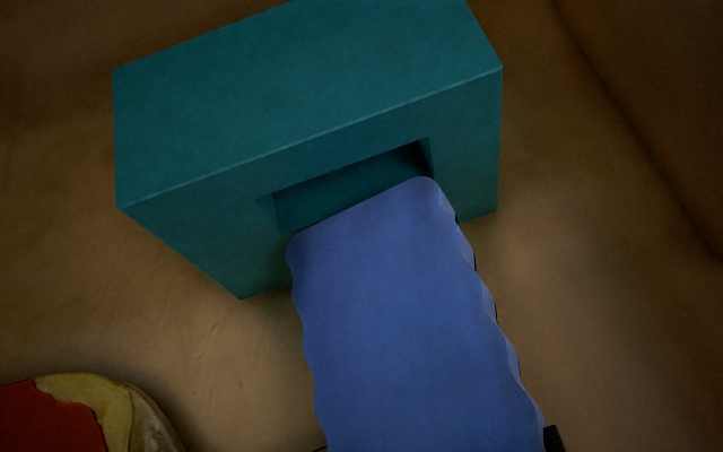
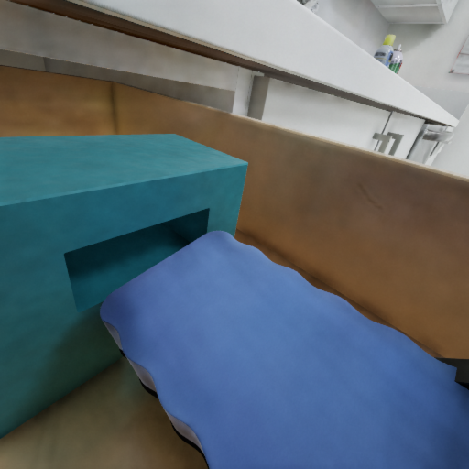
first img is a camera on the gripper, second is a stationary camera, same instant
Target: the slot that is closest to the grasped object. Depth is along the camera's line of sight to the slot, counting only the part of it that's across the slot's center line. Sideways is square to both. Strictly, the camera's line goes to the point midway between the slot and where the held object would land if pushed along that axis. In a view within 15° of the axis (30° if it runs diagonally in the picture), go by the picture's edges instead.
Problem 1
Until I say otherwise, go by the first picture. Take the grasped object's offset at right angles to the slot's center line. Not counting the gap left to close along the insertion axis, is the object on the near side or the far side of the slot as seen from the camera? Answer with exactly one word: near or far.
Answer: far
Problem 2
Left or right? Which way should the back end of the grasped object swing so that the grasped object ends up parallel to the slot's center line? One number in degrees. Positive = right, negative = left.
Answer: 0.4
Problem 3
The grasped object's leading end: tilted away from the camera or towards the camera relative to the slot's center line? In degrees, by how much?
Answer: away, 1.5°
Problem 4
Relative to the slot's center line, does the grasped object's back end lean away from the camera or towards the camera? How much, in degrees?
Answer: towards, 1.5°
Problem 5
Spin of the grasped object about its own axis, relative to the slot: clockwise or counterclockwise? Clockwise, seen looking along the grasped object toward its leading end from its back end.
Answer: counterclockwise
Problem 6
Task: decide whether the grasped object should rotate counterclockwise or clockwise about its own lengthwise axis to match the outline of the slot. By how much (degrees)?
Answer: clockwise, 11.5°
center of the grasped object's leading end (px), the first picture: [366, 219]
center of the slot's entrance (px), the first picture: [349, 189]
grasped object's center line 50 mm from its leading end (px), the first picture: [412, 369]
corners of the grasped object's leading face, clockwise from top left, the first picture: [288, 234], [419, 171], [440, 204], [322, 258]
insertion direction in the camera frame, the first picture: [-0.26, -0.83, 0.49]
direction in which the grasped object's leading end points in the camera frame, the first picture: [-0.25, -0.82, 0.51]
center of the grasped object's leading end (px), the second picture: [168, 278]
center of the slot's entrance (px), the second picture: [152, 253]
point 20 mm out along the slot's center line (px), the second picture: [186, 282]
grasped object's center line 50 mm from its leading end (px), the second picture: [276, 373]
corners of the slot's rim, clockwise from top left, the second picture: [61, 253], [209, 207], [204, 252], [78, 313]
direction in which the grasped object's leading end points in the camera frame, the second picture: [-0.74, -0.43, 0.52]
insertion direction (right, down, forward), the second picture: [-0.74, -0.45, 0.50]
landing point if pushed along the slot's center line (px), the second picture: [157, 268]
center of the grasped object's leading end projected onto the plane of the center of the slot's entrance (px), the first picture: [360, 200]
